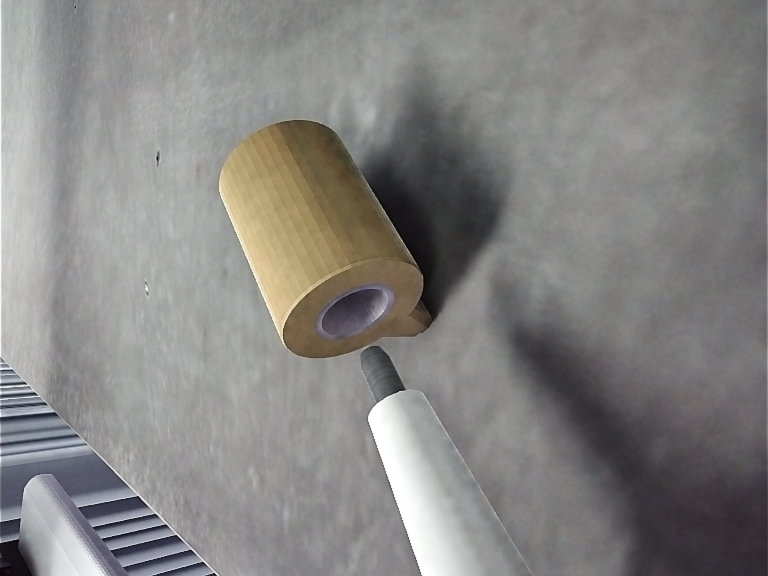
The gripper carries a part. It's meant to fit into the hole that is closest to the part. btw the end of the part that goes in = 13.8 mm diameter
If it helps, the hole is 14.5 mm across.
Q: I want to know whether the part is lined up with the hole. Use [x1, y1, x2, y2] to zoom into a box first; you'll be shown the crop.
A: [180, 190, 540, 550]
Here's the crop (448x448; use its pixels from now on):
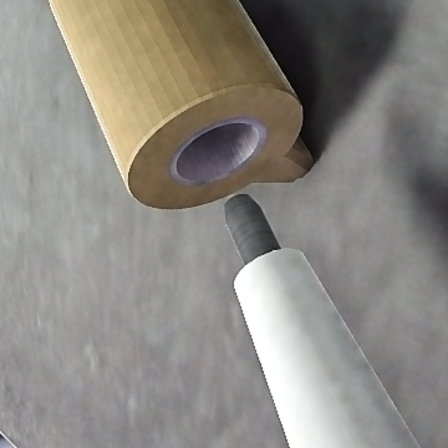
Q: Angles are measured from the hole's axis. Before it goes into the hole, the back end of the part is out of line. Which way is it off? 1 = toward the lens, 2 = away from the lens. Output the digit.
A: 1
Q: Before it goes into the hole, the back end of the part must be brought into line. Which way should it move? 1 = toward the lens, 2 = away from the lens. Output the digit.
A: 2
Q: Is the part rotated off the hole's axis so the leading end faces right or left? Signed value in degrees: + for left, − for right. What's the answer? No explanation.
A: -1.4
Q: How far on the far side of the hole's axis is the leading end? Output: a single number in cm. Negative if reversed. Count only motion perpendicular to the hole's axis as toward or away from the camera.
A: 0.0
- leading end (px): [236, 201]
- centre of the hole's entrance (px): [218, 152]
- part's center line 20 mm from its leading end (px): [288, 312]
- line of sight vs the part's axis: 57.6°
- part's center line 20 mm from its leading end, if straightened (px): [294, 315]
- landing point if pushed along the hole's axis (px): [212, 154]
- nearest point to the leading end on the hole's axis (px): [242, 200]
